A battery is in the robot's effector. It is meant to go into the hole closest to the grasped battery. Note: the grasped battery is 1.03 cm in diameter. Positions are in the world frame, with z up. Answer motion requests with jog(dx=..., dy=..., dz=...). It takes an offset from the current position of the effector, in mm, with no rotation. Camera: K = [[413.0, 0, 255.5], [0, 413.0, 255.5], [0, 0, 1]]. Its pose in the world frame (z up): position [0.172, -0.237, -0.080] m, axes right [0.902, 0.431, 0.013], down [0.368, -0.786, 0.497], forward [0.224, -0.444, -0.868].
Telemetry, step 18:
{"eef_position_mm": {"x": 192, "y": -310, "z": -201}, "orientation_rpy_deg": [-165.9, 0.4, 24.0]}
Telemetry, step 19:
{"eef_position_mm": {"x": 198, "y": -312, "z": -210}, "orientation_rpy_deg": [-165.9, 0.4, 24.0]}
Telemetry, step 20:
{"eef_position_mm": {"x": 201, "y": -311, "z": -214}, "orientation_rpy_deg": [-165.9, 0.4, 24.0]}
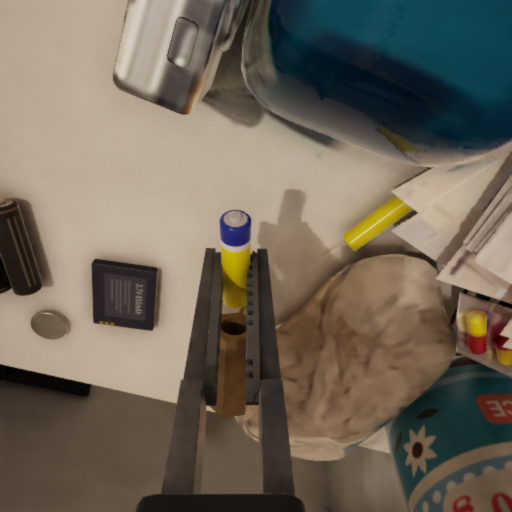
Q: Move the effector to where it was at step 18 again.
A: jog(dx=-9, dy=1, dz=13)

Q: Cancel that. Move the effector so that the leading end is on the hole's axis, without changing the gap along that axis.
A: jog(dx=0, dy=0, dz=2)
